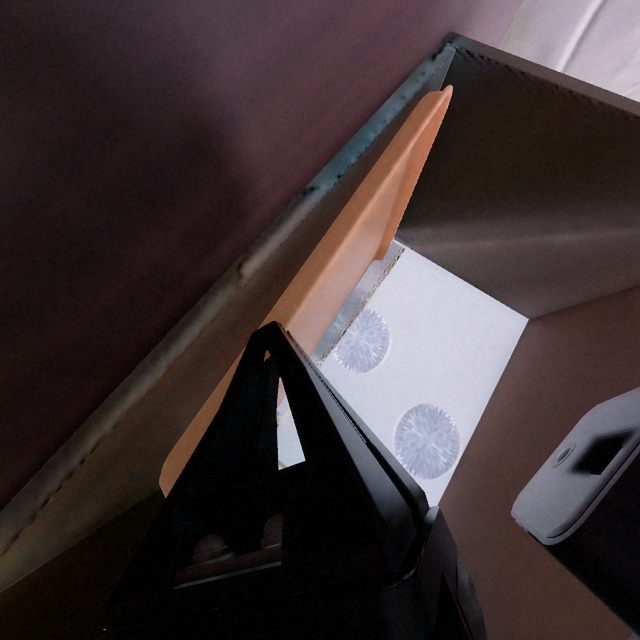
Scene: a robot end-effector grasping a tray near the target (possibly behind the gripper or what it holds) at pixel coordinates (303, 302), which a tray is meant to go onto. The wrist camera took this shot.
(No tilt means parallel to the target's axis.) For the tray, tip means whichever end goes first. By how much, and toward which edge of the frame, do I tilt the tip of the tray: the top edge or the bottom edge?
4° toward the top edge
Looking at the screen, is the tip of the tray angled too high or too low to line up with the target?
Too low
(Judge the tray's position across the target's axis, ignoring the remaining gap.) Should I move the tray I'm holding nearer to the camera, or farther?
I should move it nearer.
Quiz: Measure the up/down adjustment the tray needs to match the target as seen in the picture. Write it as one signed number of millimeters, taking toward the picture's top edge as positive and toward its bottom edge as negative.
-12 mm
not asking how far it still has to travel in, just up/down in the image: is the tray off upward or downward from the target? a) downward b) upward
b
